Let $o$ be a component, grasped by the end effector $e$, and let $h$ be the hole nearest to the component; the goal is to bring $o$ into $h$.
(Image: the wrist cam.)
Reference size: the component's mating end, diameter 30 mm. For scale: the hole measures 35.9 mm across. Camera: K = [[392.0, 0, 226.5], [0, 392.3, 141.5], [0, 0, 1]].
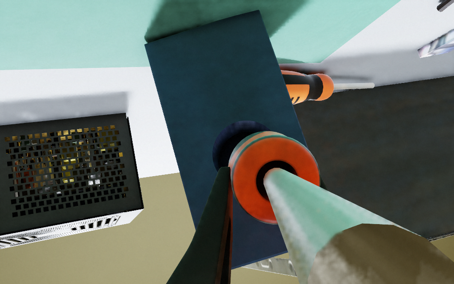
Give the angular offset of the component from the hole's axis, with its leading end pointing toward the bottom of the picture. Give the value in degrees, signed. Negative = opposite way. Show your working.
Leading end at [263, 165]
50 mm back along its center line: [266, 169]
If it were straight, that would be at [262, 149]
The difference has a component of 20.2 px toward the bottom of the picture
At about 2.53 px/mm, that's 20.2 / 2.53 = 8.0 mm
Its tail end leans asin(8.0 / 50) = 9° that way, so its leading end points toward the top of the picture
Final answer: -9
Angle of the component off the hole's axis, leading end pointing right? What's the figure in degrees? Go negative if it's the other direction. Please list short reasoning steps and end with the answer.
Leading end at [263, 165]
50 mm back along its center line: [266, 169]
If it were straight, that would be at [262, 149]
The difference has a component of 3.0 px right
At about 2.56 px/mm, that's 3.0 / 2.56 = 1.2 mm
Its tail end leans asin(1.2 / 50) = 1° that way, so its leading end points left
Final answer: -1
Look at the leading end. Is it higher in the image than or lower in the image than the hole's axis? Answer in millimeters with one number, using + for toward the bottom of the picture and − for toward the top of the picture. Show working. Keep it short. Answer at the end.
Leading end at [263, 165], hole at [246, 153]
Gap along the axis ≈ 2.4 mm
Pushed straight in, it lands at [263, 166]
Its miss has a component of 13.3 px toward the bottom of the picture
Scale that way ≈ 1.88 px/mm
Offset = 13.3 / 1.88 = 7.1 mm
Final answer: 7.1
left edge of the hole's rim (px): [212, 153]
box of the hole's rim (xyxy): [212, 120, 279, 187]
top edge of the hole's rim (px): [245, 120]
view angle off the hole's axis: 10°
